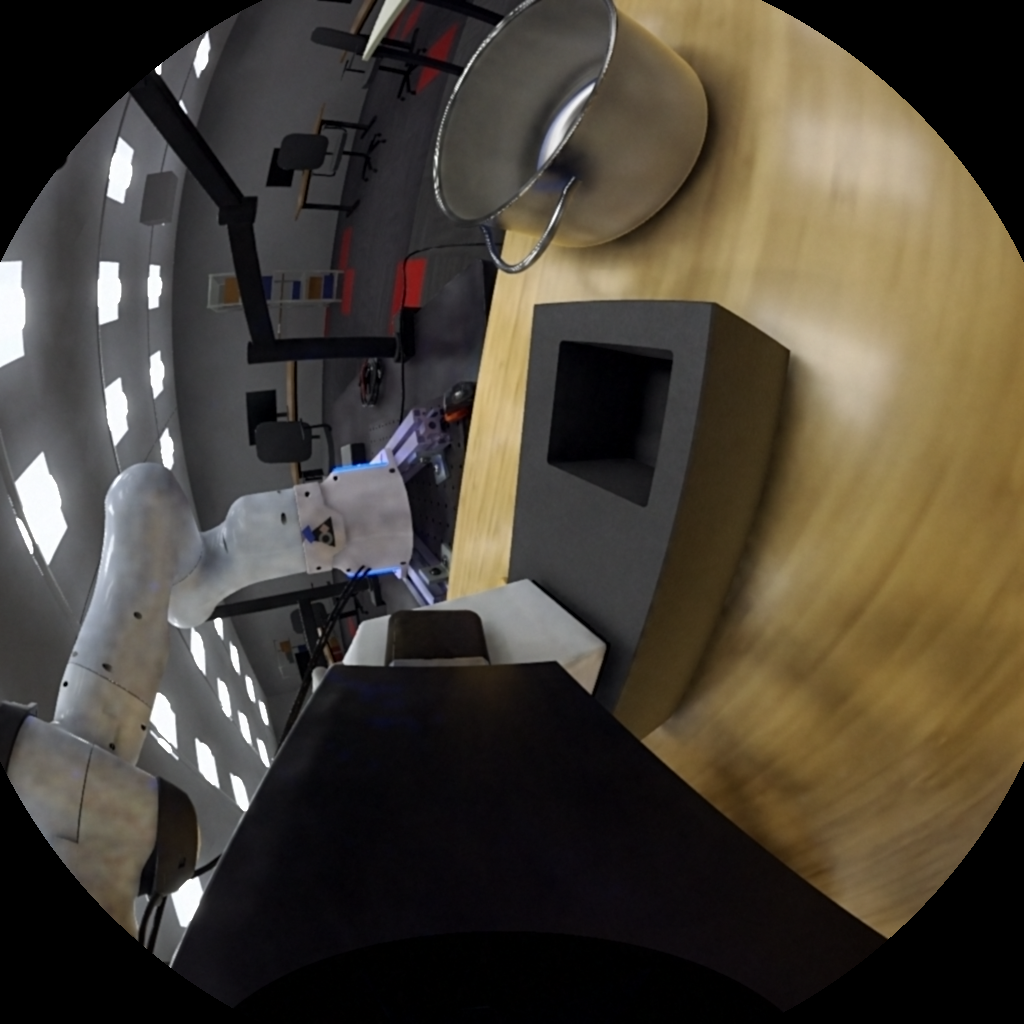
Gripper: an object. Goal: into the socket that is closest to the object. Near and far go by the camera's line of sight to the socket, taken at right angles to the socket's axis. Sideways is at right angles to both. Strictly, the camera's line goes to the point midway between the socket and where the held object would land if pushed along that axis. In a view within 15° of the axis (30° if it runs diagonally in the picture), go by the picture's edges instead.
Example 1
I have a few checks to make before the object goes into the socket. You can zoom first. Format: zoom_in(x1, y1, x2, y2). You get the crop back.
zoom_in(410, 480, 670, 740)
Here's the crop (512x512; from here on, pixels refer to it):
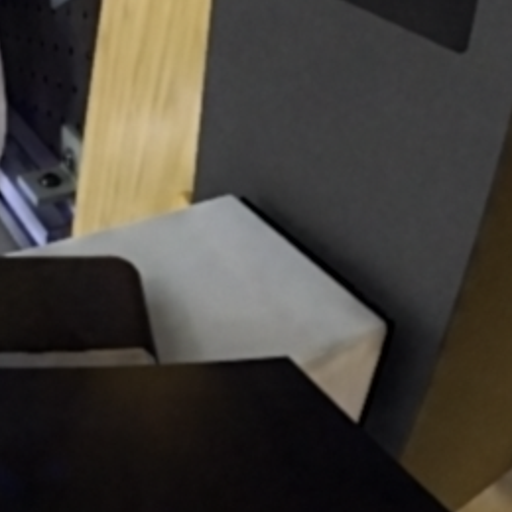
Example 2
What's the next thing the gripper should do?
Move the object 5 mm to the far side. Then slide it straight in.
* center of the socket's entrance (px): (293, 337)
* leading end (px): (285, 339)
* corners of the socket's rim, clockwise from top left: (240, 193), (397, 320), (346, 475), (219, 347)
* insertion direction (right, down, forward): [0.83, -0.14, 0.54]
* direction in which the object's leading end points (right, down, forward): [0.84, -0.14, 0.53]
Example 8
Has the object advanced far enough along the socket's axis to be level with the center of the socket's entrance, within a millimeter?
no
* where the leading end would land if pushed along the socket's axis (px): (308, 329)
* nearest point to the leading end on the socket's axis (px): (271, 346)
